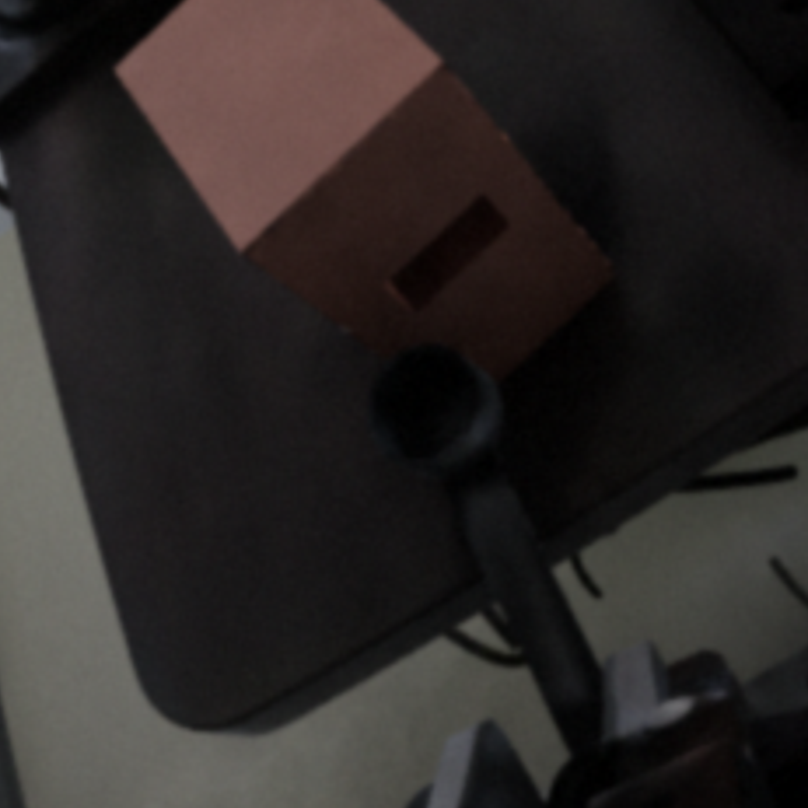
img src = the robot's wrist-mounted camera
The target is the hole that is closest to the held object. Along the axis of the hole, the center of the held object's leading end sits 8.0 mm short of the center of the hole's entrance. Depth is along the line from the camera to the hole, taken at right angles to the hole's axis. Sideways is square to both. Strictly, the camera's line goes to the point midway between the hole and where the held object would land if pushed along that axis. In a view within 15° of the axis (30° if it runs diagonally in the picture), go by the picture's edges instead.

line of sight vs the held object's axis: 60°
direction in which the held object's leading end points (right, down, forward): [-0.38, -0.75, 0.54]
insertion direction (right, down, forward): [-0.51, -0.61, 0.60]
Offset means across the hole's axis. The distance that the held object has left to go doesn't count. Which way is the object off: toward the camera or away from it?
Away from the camera, 4.1 mm.
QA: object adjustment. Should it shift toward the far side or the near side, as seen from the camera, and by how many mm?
Near side, 4.1 mm
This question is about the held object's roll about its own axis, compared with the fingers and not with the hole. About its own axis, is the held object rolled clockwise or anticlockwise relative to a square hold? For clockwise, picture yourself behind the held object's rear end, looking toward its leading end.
anticlockwise
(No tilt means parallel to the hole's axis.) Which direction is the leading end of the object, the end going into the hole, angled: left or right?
right
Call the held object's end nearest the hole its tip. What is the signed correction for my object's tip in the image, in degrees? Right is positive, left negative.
-11°
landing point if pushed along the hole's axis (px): [383, 328]
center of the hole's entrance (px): [448, 254]
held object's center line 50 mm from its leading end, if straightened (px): [602, 608]
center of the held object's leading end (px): [409, 362]
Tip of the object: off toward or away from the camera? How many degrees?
Toward, 4°
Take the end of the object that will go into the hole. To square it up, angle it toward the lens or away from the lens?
Away from the lens
